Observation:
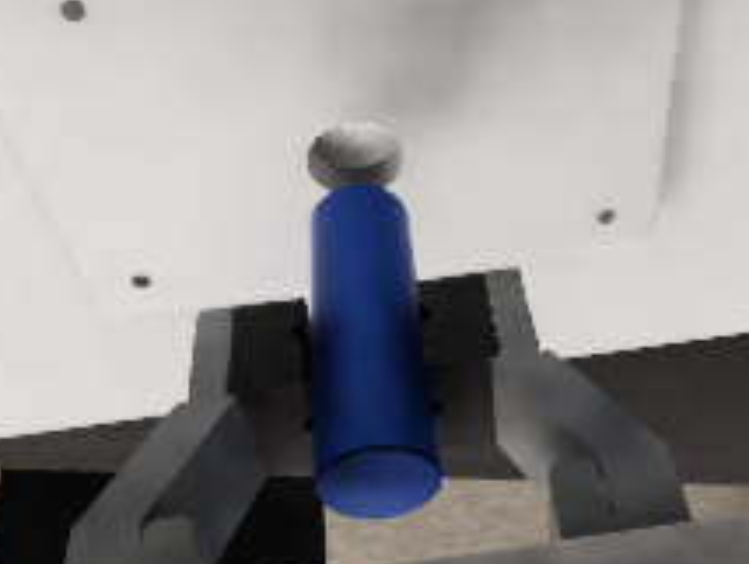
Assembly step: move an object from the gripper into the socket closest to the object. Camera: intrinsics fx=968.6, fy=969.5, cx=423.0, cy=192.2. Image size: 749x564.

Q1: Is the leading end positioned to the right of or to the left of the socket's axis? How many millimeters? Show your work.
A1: Leading end at [359, 220], socket at [356, 160]
Gap along the axis ≈ 16.6 mm
Pushed straight in, it lands at [353, 151]
Its miss has a component of 2.4 px to the left
Scale that way ≈ 5.74 px/mm
Offset = 2.4 / 5.74 = 0.4 mm
Final answer: left, 0.4 mm
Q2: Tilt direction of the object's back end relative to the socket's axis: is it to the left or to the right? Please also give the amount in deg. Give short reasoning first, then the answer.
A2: Leading end at [359, 220]
30 mm back along its center line: [370, 365]
If it were straight, that would be at [372, 375]
The difference has a component of 1.4 px to the left
At about 7.2 px/mm, that's 1.4 / 7.2 = 0.2 mm
Its back end leans asin(0.2 / 30) = 0° that way
Final answer: 0°
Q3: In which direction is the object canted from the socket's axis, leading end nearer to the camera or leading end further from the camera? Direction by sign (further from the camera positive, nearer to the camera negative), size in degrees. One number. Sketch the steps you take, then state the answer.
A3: Leading end at [359, 220]
30 mm back along its center line: [370, 365]
If it were straight, that would be at [372, 375]
The difference has a component of 8.7 px nearer to the camera
At about 4.2 px/mm, that's 8.7 / 4.2 = 2.1 mm
Its back end leans asin(2.1 / 30) = 4° that way, so its leading end points further from the camera
Final answer: 4
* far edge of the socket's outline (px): [359, 195]
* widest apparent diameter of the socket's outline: 98 px
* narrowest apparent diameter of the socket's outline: 72 px
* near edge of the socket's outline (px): [353, 123]
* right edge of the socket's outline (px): [405, 156]
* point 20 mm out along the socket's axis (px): [364, 244]
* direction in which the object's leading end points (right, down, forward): [-0.10, -0.65, 0.75]
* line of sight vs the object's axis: 42°
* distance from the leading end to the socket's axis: 2.2 mm
